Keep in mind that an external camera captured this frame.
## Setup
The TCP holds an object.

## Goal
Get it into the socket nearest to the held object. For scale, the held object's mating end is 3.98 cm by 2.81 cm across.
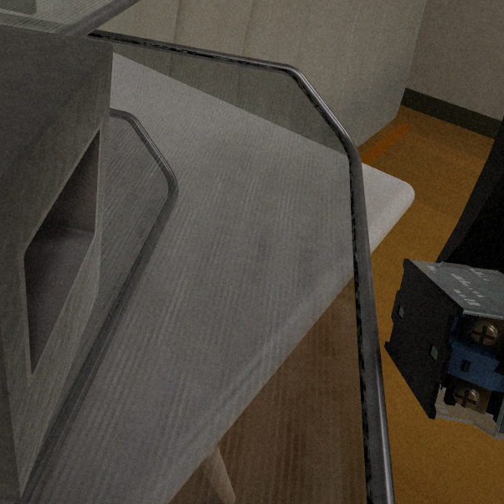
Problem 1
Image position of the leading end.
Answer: [415, 330]
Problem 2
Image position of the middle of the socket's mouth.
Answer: [68, 241]
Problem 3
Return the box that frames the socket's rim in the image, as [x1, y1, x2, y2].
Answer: [23, 127, 100, 377]
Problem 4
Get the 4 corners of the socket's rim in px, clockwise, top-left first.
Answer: [100, 127], [94, 235], [31, 377], [23, 253]
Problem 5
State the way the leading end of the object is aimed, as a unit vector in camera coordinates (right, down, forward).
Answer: [-0.99, -0.12, 0.10]
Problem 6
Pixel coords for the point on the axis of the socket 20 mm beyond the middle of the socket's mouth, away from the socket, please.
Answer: [163, 261]
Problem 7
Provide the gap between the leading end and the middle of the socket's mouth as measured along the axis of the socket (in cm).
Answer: 8.6 cm
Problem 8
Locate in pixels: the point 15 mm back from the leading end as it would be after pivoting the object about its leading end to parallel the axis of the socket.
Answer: [475, 343]
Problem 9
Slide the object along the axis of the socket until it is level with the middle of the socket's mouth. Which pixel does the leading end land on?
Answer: [90, 263]
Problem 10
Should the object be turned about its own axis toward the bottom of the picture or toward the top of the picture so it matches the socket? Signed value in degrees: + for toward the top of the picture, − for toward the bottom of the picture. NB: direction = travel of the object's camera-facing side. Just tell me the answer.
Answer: -21
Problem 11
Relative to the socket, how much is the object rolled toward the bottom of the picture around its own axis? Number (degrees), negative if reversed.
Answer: -21
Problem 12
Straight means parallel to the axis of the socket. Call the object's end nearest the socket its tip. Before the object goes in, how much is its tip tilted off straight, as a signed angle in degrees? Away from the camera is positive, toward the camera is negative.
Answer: +2°
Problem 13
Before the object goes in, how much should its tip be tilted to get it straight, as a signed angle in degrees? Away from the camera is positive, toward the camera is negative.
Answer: -2°
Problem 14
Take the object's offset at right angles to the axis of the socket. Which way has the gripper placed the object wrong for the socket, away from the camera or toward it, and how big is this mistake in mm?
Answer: Away from the camera, 30 mm.
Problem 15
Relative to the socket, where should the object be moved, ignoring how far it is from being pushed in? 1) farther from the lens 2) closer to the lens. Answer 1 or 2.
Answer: 2
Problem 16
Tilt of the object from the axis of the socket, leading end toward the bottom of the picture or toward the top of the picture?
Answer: Down
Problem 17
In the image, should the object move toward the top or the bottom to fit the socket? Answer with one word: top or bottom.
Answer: top
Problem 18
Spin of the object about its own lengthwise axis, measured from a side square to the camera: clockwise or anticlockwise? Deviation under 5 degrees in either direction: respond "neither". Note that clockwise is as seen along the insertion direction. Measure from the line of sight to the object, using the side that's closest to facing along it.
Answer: Anticlockwise
